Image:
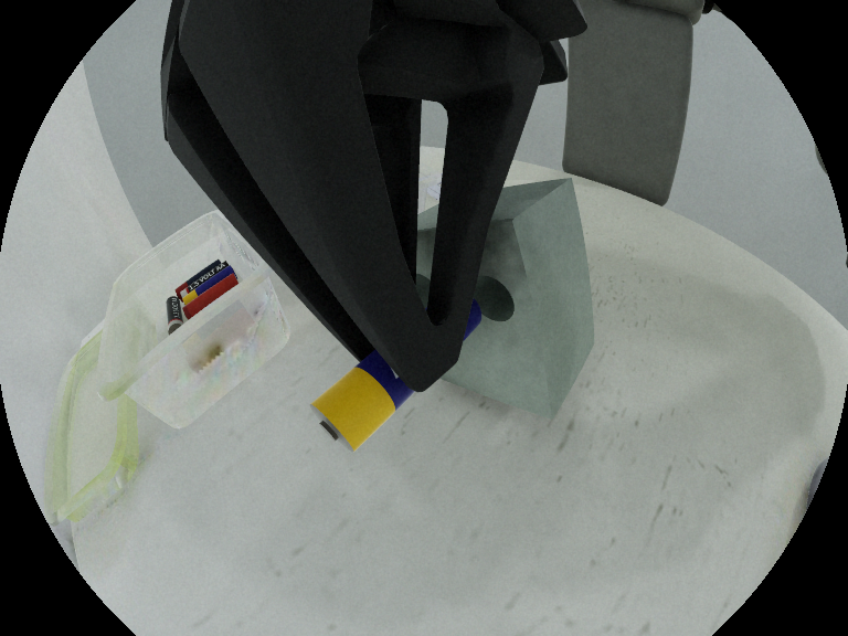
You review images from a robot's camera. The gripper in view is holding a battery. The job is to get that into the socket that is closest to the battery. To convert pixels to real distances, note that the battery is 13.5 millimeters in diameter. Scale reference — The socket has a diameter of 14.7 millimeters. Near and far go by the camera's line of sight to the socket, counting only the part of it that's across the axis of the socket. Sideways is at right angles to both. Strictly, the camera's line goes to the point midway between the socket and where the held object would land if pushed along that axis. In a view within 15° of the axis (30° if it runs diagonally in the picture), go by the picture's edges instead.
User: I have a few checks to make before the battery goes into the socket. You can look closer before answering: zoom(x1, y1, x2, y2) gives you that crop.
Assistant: zoom(270, 190, 510, 430)
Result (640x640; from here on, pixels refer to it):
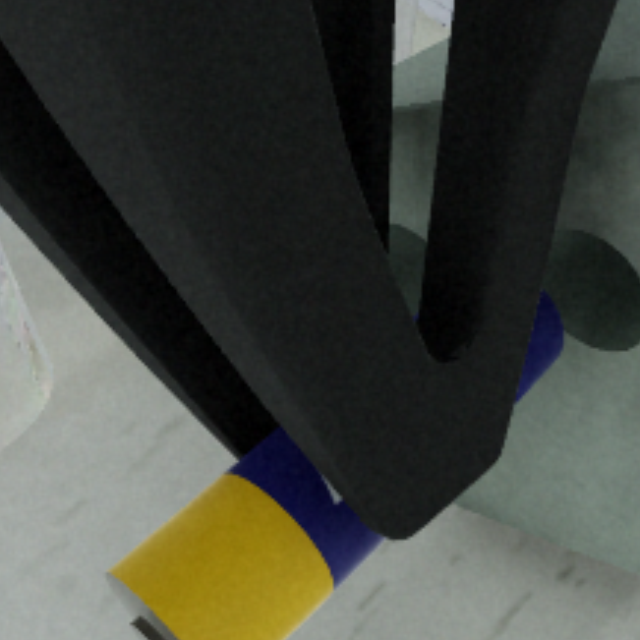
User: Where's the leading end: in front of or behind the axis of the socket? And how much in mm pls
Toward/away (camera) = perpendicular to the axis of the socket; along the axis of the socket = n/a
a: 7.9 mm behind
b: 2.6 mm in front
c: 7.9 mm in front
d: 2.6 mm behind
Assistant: a
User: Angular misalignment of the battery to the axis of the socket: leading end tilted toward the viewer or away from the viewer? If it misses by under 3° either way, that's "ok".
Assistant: away
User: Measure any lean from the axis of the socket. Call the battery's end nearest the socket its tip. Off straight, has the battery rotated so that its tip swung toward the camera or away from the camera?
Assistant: Away from the camera
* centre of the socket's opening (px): (588, 292)
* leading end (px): (511, 316)
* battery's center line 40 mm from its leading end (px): (236, 570)
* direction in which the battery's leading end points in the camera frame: [0.62, -0.53, 0.57]
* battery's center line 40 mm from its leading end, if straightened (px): (225, 571)
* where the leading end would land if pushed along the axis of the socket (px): (529, 299)
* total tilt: 6°
